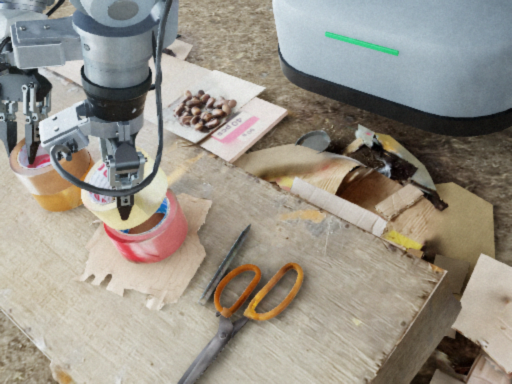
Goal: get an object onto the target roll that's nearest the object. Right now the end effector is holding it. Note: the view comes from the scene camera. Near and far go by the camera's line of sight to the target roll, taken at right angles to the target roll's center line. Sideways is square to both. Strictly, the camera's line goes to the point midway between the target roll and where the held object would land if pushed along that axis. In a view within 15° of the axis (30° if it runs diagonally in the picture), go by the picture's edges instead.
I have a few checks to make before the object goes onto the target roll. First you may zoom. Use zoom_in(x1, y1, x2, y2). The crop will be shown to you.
zoom_in(50, 120, 210, 280)
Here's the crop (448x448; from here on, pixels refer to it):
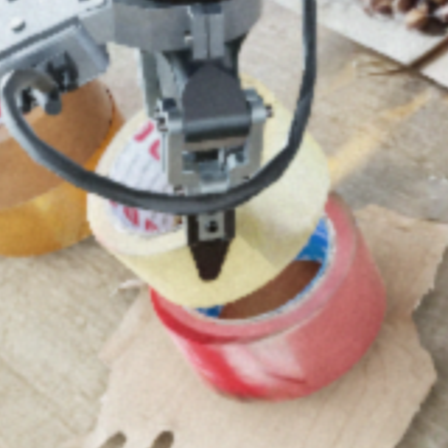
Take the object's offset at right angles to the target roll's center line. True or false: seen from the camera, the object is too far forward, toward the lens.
False
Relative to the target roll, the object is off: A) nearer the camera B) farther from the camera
B
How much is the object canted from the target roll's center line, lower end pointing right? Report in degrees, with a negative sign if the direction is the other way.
14
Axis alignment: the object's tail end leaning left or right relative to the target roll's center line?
Left
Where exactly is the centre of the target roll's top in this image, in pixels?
[252, 256]
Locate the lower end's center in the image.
[237, 214]
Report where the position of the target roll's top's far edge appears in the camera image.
[218, 191]
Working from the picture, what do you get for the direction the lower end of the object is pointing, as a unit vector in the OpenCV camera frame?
[0.39, 0.54, 0.74]
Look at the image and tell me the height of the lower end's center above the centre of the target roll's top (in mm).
13.2
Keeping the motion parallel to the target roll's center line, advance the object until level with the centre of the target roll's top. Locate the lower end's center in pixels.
[246, 232]
